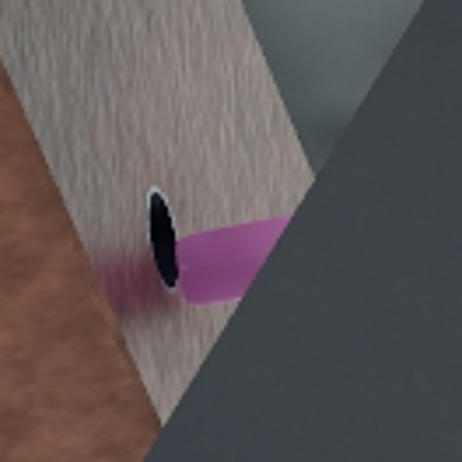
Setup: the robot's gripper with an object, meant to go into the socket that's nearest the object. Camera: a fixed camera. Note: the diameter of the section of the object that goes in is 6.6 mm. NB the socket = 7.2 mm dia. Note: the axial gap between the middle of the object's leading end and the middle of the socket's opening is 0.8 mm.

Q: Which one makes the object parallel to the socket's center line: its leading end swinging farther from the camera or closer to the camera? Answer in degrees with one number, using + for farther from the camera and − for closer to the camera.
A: 5
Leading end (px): (183, 272)
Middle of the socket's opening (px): (163, 240)
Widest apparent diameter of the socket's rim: 97 px
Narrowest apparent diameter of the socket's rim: 25 px
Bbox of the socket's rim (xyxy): [148, 192, 178, 288]
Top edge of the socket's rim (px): (155, 191)
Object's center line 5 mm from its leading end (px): (249, 260)
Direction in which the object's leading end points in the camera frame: [-0.97, 0.18, 0.18]
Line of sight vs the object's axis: 80°
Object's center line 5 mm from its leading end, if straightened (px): (248, 261)
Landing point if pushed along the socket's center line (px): (172, 274)
